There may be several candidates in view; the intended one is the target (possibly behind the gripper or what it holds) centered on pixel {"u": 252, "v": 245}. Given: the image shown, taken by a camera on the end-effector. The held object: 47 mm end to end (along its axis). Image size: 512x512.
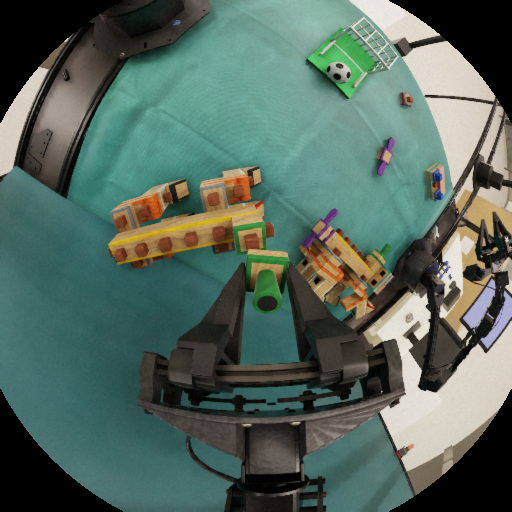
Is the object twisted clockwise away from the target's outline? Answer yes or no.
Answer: Yes
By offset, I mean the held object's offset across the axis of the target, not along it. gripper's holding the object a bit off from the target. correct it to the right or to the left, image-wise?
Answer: to the left
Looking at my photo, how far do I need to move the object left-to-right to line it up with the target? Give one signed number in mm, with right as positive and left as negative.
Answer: -3.8 mm
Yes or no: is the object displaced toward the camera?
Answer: No
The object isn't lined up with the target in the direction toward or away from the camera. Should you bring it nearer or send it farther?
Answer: Nearer
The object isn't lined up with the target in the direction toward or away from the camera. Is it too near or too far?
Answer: Too far
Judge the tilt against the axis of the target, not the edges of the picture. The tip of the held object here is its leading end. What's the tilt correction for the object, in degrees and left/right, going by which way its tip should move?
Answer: 9° left
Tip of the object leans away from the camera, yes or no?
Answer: Yes
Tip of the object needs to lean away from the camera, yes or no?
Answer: No
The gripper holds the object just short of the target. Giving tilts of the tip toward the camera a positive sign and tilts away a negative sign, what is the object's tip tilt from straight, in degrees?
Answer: -10°
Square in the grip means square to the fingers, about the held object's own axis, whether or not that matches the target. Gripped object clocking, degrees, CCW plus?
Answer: -9°
